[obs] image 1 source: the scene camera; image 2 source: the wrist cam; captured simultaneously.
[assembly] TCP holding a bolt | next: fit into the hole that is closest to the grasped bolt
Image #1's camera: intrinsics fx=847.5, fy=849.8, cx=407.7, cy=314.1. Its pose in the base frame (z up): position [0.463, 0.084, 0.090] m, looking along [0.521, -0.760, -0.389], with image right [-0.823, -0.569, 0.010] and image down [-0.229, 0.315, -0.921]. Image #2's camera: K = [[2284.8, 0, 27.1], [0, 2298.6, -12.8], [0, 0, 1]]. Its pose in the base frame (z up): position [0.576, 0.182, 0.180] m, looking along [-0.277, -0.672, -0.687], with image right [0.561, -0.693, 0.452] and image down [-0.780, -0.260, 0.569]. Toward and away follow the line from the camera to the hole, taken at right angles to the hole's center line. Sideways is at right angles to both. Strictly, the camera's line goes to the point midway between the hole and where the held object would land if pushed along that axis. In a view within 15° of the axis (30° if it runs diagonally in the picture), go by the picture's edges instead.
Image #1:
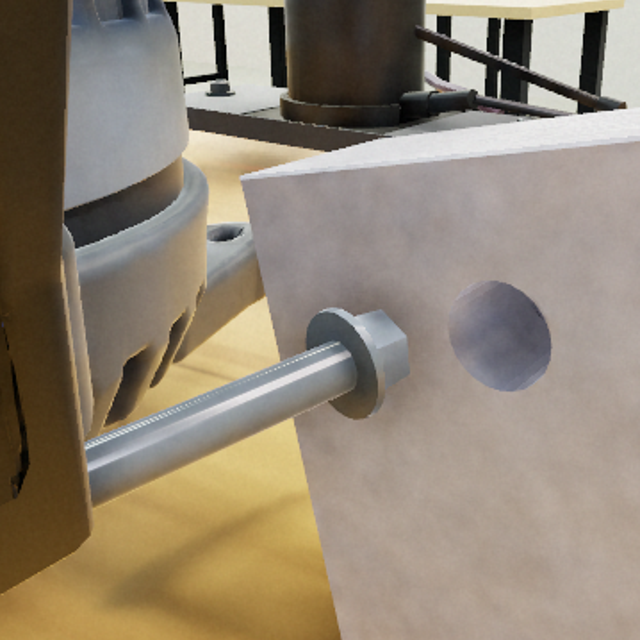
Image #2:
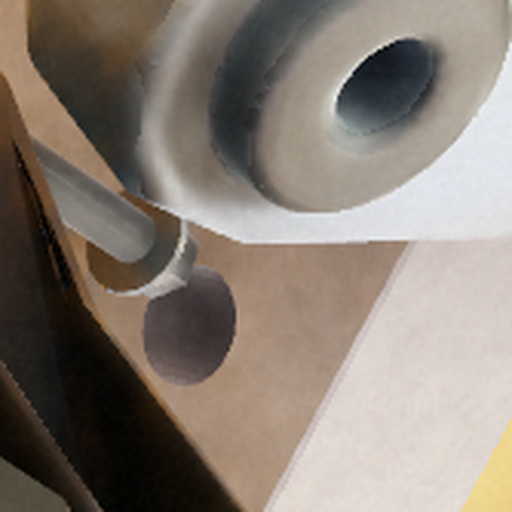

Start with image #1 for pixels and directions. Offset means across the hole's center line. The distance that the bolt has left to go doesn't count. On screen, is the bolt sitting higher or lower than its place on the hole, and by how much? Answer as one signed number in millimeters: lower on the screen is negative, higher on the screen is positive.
+5.0 mm
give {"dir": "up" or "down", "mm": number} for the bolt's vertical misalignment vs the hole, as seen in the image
{"dir": "up", "mm": 5.0}
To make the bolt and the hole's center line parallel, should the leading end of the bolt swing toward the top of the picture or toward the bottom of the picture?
Up
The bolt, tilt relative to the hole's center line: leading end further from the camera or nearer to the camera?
Nearer
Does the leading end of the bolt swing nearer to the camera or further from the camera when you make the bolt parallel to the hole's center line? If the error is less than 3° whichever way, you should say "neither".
Further
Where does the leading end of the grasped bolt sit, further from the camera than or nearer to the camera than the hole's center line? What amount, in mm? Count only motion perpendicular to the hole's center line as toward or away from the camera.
Further, 4.4 mm
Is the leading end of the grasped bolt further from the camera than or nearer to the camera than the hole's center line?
Further
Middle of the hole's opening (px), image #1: (497,337)
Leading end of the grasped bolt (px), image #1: (389,344)
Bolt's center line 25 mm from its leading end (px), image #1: (148,449)
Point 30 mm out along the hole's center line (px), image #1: (296,475)
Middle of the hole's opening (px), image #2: (188,325)
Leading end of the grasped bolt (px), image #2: (169,261)
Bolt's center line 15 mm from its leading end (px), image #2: (77,199)
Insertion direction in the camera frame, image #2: [0.69, 0.26, 0.67]
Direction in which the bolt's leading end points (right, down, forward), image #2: [0.58, 0.44, 0.68]
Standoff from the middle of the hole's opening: 9.4 mm
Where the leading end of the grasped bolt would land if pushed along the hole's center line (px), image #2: (233,279)
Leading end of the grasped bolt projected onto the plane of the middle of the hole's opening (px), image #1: (442,313)
